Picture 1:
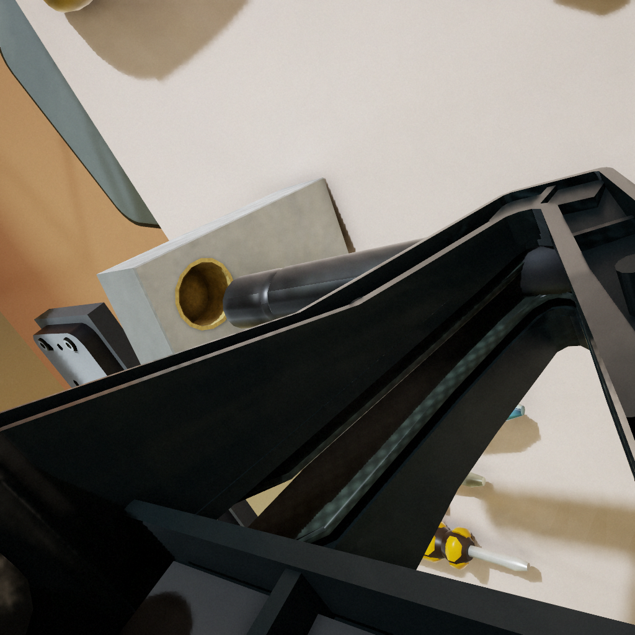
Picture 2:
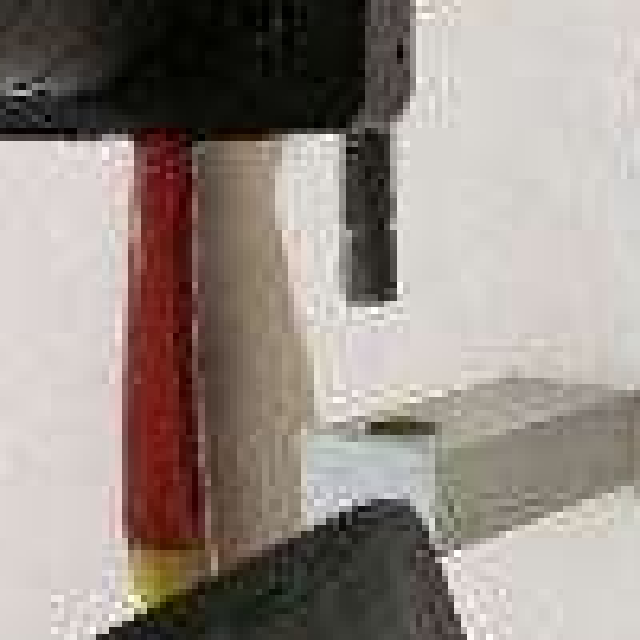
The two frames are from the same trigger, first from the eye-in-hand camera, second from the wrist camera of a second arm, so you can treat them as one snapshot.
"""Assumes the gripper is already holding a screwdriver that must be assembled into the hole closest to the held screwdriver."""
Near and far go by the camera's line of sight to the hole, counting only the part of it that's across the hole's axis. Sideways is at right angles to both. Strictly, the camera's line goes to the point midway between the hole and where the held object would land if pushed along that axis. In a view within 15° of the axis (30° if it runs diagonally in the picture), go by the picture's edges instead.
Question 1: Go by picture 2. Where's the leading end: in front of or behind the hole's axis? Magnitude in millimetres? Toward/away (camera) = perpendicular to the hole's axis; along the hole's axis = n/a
6.4 mm in front
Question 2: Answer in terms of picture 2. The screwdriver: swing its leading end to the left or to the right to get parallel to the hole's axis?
left
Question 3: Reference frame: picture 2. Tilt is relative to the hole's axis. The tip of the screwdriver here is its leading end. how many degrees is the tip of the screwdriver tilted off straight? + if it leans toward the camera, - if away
+2.2°
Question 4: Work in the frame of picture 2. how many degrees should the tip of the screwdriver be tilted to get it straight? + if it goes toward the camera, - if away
-2.2°
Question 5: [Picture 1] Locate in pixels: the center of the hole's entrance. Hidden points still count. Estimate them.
(206, 294)
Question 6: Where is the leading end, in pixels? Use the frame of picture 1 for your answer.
(241, 302)
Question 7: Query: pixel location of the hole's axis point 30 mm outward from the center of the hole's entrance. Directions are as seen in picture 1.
(294, 285)
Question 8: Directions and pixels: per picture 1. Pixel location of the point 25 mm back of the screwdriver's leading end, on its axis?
(334, 288)
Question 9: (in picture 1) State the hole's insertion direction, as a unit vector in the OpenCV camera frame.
[-0.73, 0.03, 0.68]
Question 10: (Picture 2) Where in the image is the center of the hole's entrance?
(405, 428)
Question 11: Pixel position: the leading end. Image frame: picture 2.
(369, 302)
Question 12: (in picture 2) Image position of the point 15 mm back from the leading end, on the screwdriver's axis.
(366, 214)
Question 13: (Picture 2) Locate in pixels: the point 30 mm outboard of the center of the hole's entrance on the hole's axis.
(402, 257)
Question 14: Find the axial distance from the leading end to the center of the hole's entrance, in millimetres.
23.0
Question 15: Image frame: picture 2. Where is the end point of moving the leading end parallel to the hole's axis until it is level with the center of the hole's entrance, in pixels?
(373, 435)
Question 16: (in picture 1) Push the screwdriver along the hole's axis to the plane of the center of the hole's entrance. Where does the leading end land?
(177, 307)
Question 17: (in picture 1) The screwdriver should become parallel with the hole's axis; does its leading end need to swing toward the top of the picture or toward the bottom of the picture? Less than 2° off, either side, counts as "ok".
up
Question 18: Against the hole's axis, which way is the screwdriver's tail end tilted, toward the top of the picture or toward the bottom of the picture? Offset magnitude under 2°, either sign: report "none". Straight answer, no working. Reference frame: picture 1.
up
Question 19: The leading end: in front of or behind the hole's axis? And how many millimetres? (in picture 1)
8.3 mm in front
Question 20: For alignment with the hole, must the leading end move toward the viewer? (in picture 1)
no
